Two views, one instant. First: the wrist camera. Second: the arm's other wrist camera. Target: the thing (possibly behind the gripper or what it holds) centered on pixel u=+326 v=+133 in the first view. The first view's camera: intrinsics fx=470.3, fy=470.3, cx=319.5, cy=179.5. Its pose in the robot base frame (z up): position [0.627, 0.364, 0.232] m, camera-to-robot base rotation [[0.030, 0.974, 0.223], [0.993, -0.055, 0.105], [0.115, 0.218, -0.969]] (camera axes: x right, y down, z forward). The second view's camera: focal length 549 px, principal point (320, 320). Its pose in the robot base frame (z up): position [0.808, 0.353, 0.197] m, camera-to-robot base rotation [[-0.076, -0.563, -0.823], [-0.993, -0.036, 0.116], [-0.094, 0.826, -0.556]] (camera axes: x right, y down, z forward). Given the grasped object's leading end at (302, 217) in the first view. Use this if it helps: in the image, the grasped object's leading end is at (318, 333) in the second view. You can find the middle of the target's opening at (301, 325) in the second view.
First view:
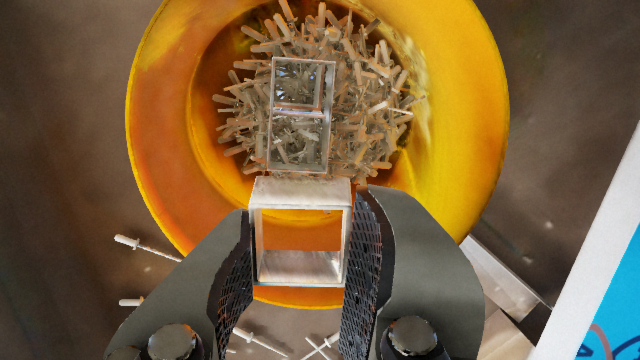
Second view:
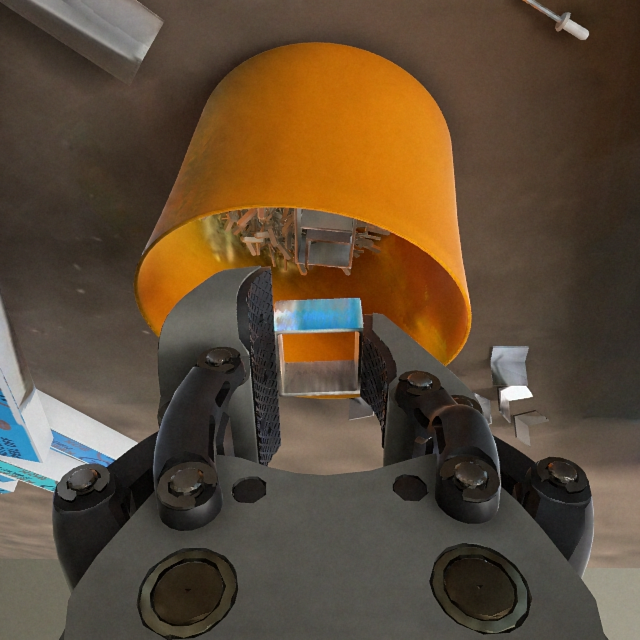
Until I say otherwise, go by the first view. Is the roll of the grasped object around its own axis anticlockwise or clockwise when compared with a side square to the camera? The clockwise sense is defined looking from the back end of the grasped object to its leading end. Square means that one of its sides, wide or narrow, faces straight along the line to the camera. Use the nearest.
anticlockwise
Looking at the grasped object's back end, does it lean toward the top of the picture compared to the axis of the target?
no
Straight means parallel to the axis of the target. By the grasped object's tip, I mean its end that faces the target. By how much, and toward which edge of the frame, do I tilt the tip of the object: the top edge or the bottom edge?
17° toward the bottom edge
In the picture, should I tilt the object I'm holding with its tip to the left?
Yes
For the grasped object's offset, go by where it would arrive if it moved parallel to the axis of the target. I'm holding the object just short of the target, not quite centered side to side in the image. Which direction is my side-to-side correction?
Rightward.
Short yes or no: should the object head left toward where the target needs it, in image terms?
No
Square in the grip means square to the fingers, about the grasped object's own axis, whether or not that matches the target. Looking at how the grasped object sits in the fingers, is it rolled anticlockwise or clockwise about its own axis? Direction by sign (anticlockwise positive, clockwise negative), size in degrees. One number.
1
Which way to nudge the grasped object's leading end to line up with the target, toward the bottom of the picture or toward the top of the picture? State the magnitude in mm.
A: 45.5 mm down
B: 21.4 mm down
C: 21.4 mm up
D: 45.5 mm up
C
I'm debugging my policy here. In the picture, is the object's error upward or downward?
Downward
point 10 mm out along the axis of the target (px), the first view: (330, 137)
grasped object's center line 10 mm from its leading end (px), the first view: (300, 238)
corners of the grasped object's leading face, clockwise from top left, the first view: (255, 174), (350, 177), (344, 255), (259, 253)
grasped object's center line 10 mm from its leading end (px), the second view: (319, 355)
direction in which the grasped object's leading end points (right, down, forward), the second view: [-0.02, -0.63, 0.78]
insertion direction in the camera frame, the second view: [0.09, -0.83, 0.56]
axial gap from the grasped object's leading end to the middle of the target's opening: 16.6 mm
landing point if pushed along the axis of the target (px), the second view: (323, 290)
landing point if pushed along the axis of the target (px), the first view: (298, 201)
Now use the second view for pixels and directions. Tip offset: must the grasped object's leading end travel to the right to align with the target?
no
